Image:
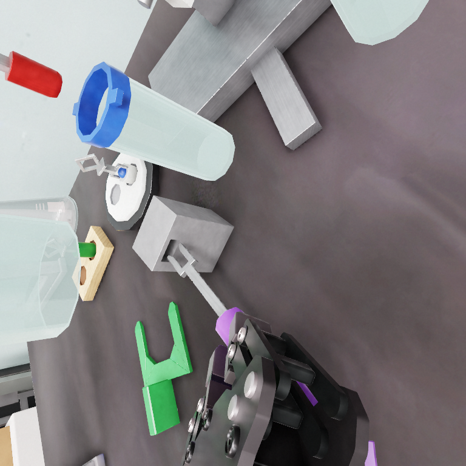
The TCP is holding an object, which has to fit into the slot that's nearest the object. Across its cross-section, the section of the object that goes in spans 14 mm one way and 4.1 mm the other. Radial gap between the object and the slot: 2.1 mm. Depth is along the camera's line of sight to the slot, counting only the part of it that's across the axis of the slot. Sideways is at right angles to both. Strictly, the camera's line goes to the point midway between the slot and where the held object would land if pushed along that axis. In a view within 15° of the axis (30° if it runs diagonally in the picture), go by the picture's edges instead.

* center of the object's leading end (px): (175, 250)
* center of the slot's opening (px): (170, 251)
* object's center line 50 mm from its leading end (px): (210, 296)
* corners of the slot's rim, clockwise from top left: (170, 239), (180, 240), (170, 262), (160, 261)
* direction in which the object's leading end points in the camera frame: [-0.55, -0.48, 0.68]
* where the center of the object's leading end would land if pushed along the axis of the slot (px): (173, 248)
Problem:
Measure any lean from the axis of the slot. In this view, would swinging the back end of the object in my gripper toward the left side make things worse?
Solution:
Yes
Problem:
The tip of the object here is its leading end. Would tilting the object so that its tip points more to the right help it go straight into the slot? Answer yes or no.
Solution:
no
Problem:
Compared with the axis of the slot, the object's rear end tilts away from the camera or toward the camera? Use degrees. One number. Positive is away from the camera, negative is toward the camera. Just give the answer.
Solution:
-5
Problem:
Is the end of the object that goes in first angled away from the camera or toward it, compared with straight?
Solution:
away
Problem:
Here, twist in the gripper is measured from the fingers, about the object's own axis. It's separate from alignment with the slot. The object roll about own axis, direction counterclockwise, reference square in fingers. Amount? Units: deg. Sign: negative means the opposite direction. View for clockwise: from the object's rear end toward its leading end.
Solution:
-25
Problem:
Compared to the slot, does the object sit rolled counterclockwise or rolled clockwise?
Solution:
clockwise
